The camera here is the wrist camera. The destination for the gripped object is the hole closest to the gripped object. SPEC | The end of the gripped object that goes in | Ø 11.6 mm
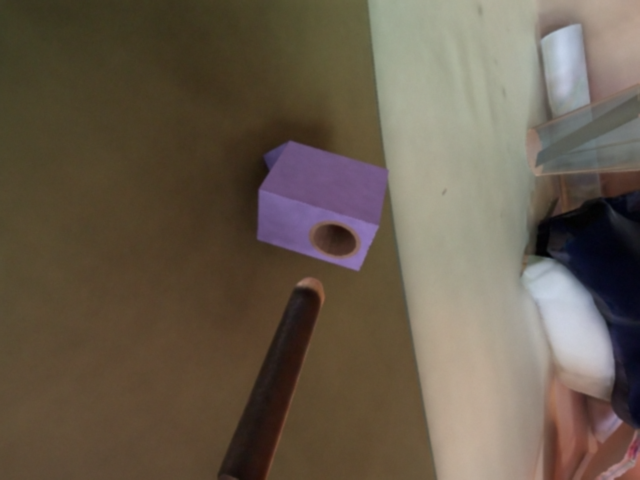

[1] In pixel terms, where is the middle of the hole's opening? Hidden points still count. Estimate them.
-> (334, 240)
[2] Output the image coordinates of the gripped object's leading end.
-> (312, 283)
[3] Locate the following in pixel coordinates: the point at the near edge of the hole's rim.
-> (339, 225)
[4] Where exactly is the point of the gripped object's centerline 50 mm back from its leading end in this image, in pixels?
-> (256, 435)
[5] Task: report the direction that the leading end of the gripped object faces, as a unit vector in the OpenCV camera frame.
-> [0.27, -0.69, 0.67]
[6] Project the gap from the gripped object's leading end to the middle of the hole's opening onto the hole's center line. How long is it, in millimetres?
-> 19 mm
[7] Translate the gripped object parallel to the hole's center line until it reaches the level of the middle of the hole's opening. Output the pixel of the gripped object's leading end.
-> (324, 246)
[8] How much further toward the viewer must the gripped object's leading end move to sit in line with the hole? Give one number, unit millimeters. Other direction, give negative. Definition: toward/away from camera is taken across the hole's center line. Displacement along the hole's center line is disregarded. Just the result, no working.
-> 5
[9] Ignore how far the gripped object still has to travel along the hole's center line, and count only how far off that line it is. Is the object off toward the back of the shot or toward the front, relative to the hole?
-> Toward the back
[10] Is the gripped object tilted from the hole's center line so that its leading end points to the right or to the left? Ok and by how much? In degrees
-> Right, 1 deg
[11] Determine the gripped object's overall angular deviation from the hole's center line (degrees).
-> 1 deg
